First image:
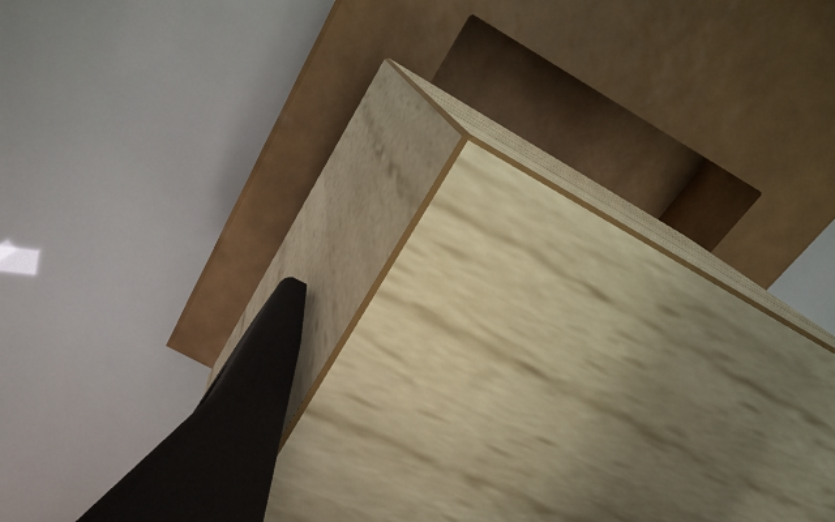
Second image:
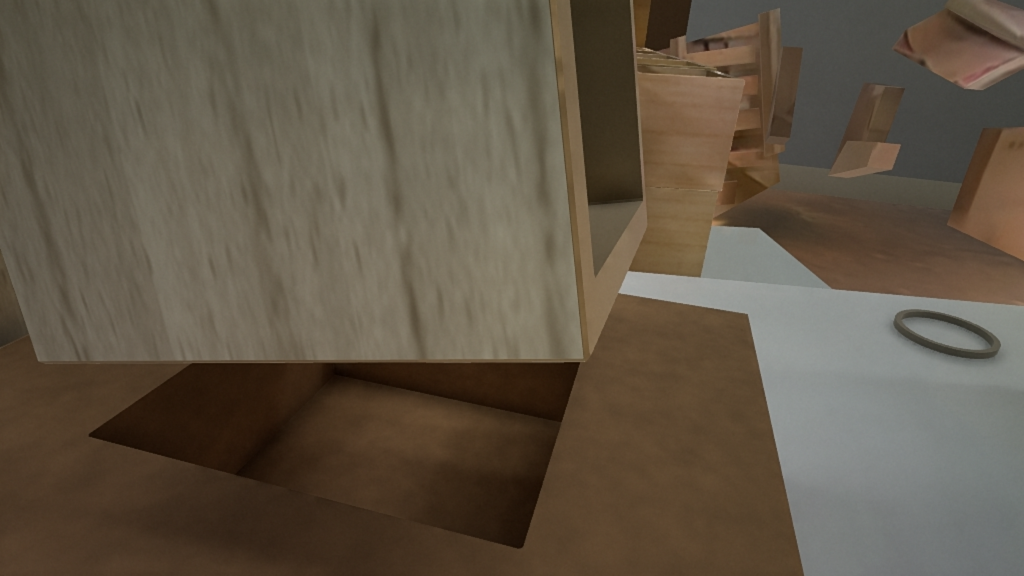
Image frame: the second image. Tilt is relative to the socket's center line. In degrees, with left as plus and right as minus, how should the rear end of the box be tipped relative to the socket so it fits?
-8°
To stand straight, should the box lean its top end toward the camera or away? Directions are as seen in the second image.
toward
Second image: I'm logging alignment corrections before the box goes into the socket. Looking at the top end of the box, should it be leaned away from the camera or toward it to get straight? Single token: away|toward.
toward
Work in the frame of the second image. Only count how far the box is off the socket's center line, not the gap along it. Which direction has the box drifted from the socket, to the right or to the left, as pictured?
It has drifted to the right.
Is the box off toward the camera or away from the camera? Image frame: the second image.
toward the camera
